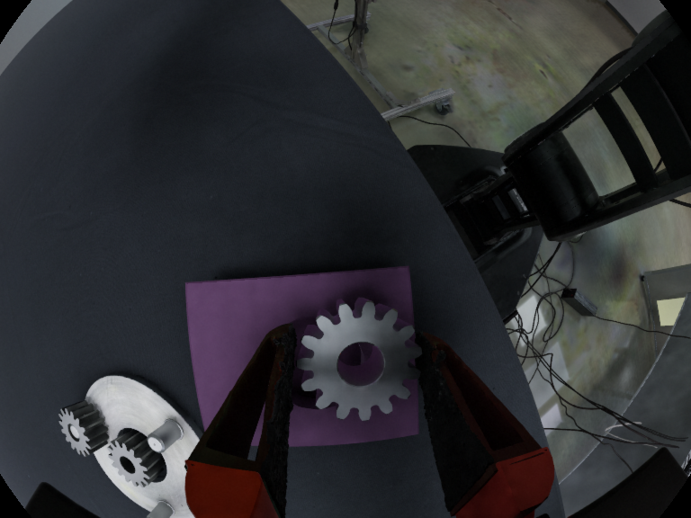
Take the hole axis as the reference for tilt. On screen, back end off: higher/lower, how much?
Lower, 2°
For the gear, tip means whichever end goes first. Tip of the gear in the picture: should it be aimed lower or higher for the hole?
lower
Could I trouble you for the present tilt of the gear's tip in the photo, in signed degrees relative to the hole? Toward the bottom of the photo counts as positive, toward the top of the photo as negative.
-2°
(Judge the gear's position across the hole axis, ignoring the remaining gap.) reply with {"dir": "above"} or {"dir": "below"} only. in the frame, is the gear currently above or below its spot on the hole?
{"dir": "above"}
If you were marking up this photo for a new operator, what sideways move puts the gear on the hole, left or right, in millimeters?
Left, 17.3 mm
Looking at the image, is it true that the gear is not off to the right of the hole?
No
